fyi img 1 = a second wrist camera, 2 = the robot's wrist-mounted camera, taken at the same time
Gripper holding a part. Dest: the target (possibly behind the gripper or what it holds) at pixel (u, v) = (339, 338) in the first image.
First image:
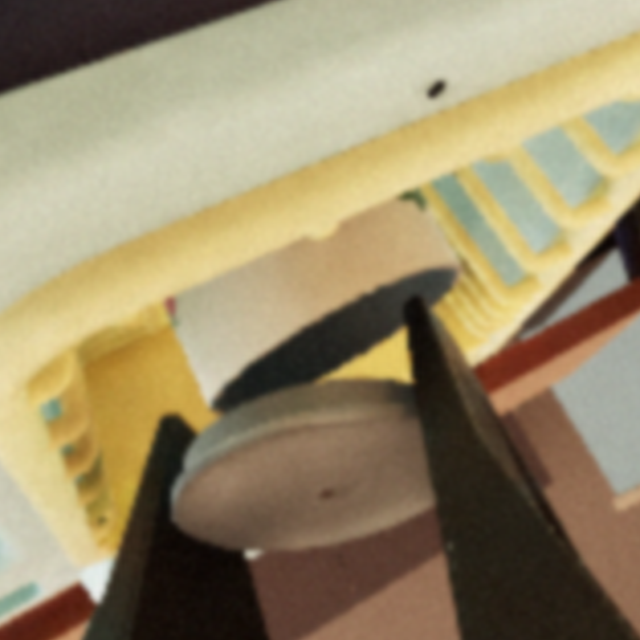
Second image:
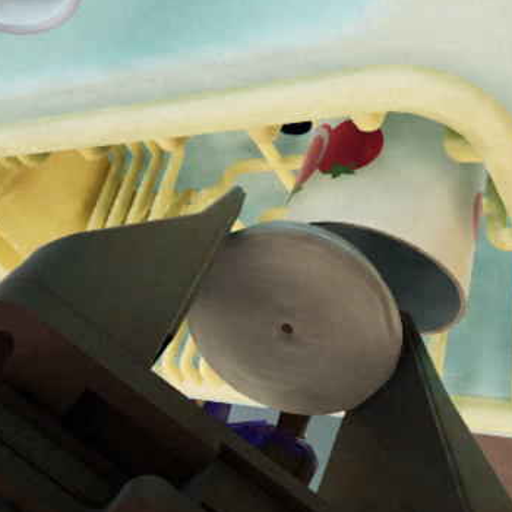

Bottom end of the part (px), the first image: (318, 443)
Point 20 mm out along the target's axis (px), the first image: (404, 463)
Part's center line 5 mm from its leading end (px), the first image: (323, 475)
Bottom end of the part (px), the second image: (296, 303)
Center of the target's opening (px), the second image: (365, 281)
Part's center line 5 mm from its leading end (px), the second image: (291, 319)
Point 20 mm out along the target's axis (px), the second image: (343, 369)
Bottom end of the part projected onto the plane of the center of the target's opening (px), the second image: (310, 260)
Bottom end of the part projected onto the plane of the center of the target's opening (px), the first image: (288, 380)

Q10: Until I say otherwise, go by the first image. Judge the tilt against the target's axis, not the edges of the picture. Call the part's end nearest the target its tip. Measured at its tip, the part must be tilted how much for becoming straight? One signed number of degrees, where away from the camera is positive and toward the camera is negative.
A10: -17.3°

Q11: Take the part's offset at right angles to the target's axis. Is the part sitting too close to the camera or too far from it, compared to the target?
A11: Too far

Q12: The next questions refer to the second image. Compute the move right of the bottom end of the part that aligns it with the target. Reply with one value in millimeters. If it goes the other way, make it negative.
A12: 13.1

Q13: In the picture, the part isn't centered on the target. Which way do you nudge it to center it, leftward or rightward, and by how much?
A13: Rightward, 13.1 mm
